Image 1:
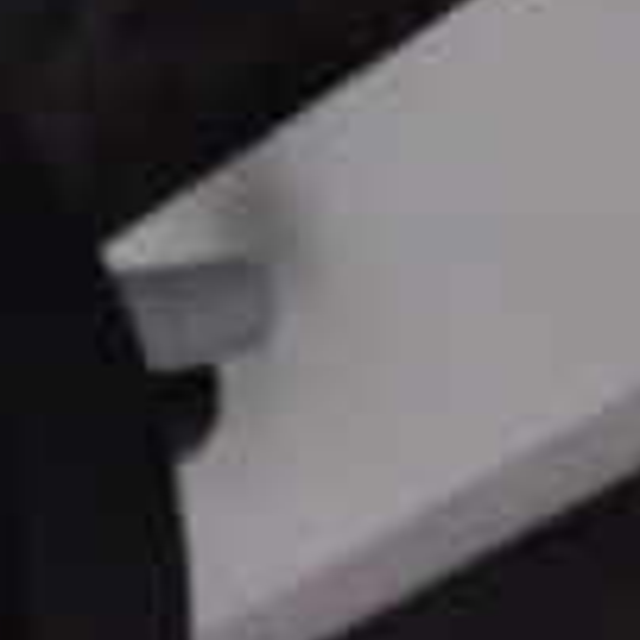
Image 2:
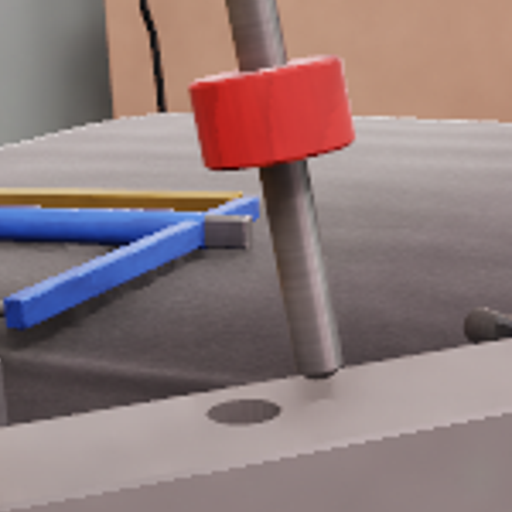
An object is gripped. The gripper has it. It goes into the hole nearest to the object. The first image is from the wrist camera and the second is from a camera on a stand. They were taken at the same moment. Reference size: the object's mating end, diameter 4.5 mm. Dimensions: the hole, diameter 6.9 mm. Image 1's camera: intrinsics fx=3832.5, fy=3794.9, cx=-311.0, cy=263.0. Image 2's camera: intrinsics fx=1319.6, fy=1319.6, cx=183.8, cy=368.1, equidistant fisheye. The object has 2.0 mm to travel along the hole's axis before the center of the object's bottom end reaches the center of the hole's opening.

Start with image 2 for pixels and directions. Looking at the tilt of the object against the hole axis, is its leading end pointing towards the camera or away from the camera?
towards
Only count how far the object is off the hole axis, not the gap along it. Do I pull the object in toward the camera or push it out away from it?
Pull it in toward the camera, 3.4 mm.
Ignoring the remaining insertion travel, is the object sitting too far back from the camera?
Yes.
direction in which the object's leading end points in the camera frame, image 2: [0.20, 0.95, 0.26]
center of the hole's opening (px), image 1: (157, 390)
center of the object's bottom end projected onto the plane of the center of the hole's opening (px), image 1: (277, 298)
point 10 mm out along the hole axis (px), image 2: (237, 306)
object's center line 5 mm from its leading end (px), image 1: (175, 315)
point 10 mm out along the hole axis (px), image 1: (24, 422)
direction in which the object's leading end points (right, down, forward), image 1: [0.76, -0.09, 0.64]
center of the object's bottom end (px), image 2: (321, 375)
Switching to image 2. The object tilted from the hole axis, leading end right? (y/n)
yes
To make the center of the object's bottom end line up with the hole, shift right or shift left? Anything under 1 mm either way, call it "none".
left
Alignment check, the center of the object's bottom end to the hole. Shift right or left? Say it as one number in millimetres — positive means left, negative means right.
7.3
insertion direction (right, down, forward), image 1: [0.67, -0.12, 0.74]
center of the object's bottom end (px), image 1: (252, 304)
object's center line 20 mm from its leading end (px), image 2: (282, 165)
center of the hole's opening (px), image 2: (244, 411)
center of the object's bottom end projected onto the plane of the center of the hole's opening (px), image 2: (322, 395)
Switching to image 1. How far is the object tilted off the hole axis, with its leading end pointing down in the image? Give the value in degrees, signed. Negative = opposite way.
3
